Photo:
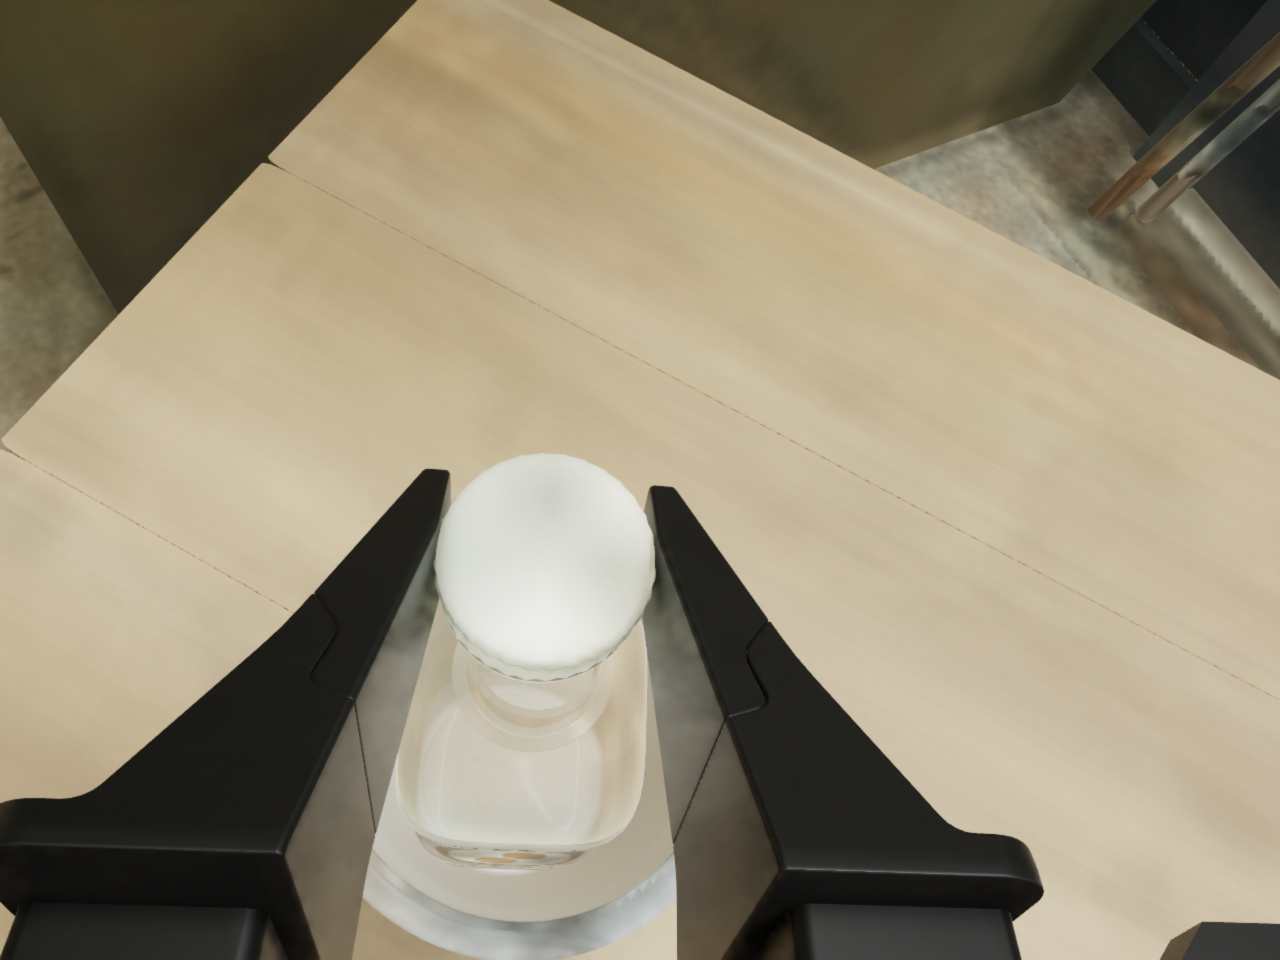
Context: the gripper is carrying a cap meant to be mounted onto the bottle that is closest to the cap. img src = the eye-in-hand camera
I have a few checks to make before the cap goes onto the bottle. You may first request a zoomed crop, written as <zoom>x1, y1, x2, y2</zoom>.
<zoom>390, 460, 770, 840</zoom>
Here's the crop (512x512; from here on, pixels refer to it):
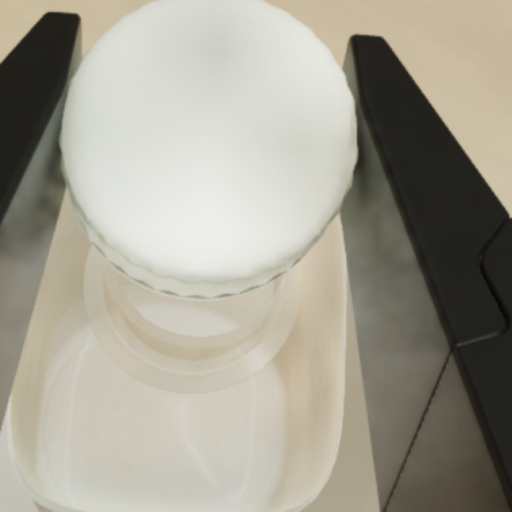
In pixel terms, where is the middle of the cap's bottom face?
(204, 163)
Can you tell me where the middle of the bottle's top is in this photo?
(200, 248)
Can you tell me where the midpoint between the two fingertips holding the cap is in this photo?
(229, 41)
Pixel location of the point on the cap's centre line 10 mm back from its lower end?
(208, 147)
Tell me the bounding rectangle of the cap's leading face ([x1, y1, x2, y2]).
[67, 34, 338, 301]
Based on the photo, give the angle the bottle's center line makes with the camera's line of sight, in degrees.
14 degrees
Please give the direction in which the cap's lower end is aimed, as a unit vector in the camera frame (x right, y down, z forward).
[-0.13, 0.28, 0.95]
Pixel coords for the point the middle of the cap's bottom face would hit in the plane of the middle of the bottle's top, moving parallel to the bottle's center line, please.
(199, 191)
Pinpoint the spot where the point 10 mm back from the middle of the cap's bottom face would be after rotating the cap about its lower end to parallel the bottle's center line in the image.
(209, 137)
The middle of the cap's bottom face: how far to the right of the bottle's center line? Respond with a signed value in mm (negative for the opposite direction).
-1.6
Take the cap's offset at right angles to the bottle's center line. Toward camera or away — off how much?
7.2 mm away from the camera.
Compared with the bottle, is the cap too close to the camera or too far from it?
Too far
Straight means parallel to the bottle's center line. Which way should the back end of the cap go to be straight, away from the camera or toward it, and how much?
Away from the camera, 7 degrees.
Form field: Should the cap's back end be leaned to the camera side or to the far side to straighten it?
The back end should be leaned 7° to the far side.
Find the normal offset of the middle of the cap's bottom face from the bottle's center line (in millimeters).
7.4 mm
